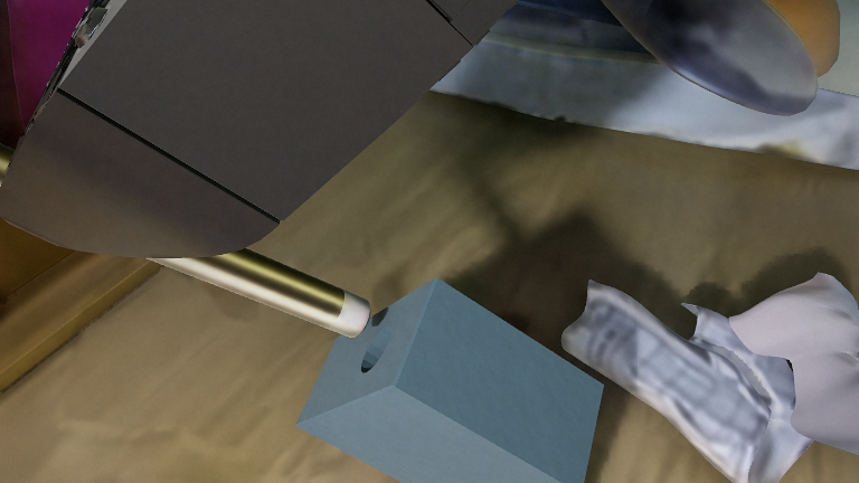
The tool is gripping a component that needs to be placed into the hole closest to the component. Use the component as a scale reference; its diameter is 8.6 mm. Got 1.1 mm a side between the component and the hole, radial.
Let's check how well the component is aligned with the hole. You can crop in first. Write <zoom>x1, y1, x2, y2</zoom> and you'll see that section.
<zoom>220, 170, 440, 390</zoom>
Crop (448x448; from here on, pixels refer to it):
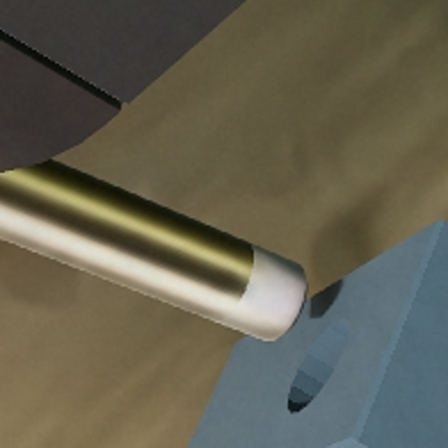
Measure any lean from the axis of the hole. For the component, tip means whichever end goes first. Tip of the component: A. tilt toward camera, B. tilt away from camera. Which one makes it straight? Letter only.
A
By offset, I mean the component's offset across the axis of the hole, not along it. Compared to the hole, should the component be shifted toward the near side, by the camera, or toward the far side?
Toward the near side, 4.0 mm.
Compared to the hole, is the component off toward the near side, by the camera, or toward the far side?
Toward the far side, 4.0 mm.
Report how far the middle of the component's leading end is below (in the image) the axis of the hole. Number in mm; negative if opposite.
-3.7
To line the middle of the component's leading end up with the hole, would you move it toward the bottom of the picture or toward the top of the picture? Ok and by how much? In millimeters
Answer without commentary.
Down, 3.7 mm
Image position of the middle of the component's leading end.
(288,304)
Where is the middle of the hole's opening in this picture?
(318,365)
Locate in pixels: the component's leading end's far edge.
(271,296)
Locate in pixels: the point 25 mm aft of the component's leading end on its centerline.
(67,214)
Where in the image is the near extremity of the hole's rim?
(331,374)
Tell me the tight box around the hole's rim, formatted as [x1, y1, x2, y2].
[287, 318, 349, 413]
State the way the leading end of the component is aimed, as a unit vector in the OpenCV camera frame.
[0.78, 0.39, 0.49]
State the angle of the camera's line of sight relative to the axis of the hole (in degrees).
73.0 degrees
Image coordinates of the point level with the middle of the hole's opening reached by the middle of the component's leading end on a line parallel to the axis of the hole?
(327,327)
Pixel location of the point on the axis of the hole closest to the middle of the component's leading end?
(277,341)
